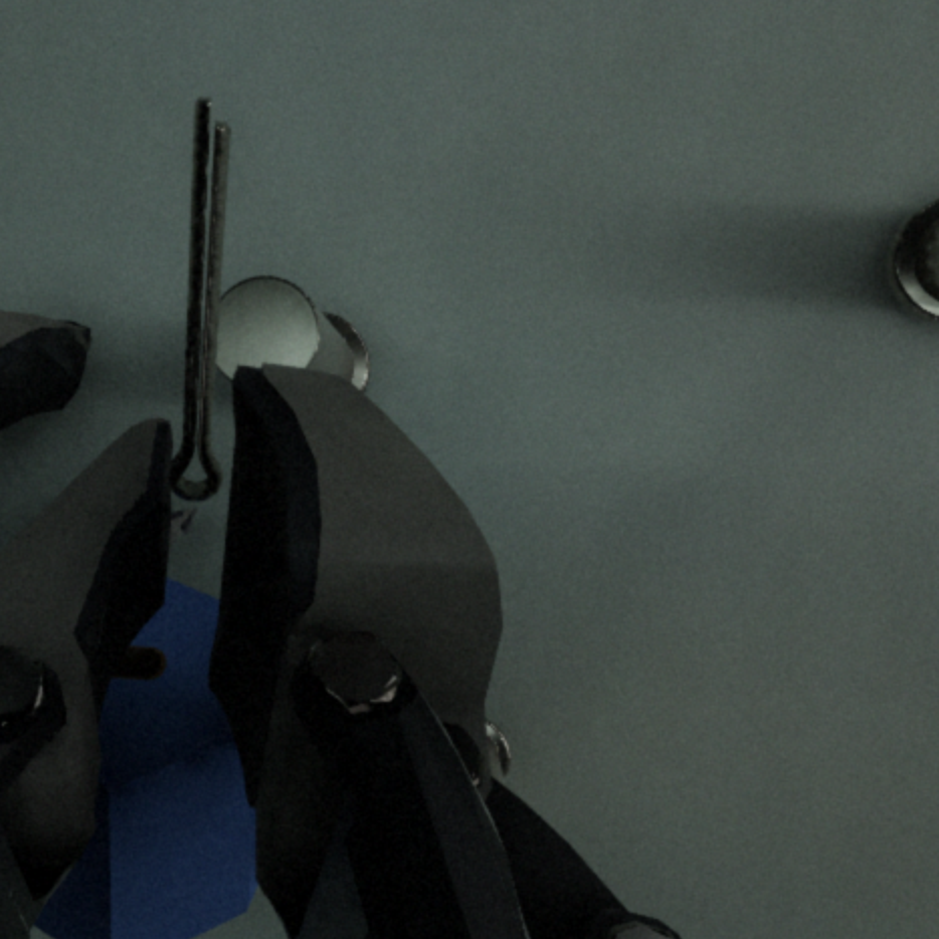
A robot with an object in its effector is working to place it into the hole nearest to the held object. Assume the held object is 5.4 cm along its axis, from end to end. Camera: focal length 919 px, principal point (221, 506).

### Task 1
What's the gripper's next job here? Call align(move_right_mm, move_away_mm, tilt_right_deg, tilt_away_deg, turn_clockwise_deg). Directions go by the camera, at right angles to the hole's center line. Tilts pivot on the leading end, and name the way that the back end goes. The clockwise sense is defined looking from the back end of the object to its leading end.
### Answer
align(-9.3, 0.1, 0, 4, 0)
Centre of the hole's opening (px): (128, 661)
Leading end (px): (193, 498)
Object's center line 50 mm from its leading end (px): (211, 137)
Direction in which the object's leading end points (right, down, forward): [-0.06, 0.79, 0.60]
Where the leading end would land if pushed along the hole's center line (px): (185, 663)
